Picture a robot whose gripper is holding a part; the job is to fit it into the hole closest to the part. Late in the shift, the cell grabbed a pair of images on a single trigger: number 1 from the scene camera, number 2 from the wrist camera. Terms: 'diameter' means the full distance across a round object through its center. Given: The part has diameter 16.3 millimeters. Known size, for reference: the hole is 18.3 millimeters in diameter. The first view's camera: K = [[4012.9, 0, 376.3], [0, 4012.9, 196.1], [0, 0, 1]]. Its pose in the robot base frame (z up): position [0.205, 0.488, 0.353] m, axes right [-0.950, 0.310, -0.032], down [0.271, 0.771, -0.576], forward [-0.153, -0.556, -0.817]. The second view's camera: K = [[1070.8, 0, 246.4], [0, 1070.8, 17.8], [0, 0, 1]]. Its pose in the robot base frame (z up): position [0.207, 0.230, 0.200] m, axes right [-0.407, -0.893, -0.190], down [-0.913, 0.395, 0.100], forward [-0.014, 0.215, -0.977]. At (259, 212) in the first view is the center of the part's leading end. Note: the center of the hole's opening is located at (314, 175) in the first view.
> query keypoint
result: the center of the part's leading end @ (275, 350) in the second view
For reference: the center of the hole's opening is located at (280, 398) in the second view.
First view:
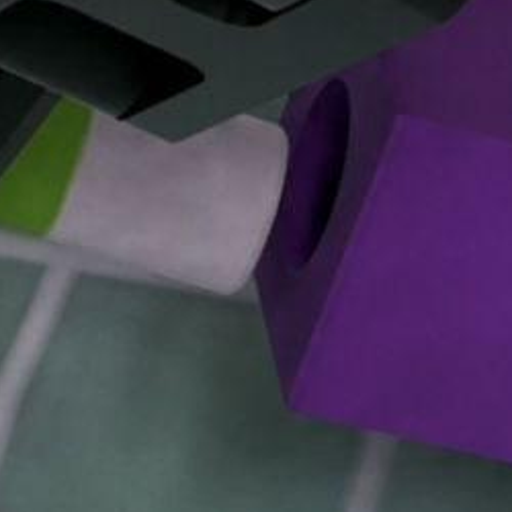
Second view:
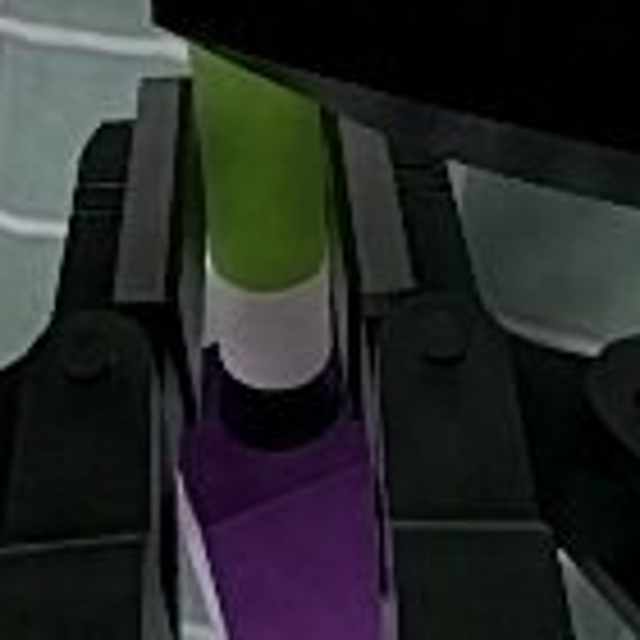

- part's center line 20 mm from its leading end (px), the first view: (54, 147)
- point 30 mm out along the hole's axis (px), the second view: (248, 234)
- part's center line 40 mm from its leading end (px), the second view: (259, 123)
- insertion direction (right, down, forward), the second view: [0.15, 0.88, 0.46]
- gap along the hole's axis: 3.0 mm
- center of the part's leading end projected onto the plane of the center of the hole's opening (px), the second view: (278, 365)
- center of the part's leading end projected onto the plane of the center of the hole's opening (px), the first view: (290, 219)

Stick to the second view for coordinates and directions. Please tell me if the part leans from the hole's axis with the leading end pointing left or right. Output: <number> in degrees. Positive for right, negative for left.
-5

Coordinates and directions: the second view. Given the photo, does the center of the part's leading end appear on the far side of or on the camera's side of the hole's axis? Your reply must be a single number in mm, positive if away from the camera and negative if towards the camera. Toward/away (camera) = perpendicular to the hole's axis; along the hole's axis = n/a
+6.3

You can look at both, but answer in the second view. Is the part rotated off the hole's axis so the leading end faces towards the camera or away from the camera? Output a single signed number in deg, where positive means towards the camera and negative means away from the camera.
-1

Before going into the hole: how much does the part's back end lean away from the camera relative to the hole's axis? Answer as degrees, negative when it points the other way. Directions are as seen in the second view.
-1
